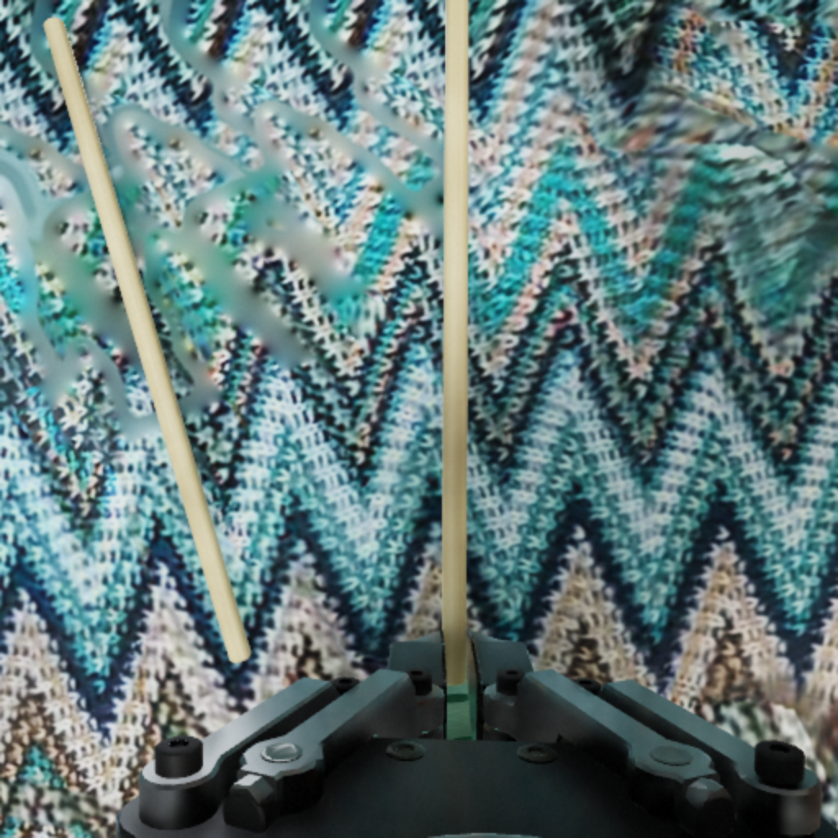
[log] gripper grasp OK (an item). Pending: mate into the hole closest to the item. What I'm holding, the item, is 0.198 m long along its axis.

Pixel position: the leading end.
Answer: (453, 684)
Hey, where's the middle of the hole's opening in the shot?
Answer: (455, 698)
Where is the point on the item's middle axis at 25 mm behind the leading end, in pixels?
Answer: (454, 585)
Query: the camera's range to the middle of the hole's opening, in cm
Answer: 23.8 cm
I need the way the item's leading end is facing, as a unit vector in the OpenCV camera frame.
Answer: [-0.01, 1.00, -0.06]
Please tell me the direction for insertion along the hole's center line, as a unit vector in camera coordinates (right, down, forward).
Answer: [0.08, 1.00, 0.00]
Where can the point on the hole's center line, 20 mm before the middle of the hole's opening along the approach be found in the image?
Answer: (449, 621)
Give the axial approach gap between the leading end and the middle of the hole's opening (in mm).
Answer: 5
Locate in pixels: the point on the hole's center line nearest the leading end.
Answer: (454, 680)
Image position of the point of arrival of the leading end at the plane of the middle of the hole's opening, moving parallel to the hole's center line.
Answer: (455, 702)
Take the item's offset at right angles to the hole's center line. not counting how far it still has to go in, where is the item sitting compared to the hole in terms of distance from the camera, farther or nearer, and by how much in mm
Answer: nearer, 3 mm
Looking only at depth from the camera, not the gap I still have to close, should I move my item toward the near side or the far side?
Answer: Toward the far side.
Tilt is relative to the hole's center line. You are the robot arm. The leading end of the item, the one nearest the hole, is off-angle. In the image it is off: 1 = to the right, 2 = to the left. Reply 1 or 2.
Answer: 2
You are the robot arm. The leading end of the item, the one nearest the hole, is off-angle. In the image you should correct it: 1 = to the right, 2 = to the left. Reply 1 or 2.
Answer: 1
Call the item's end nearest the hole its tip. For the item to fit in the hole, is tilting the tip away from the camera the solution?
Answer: Yes
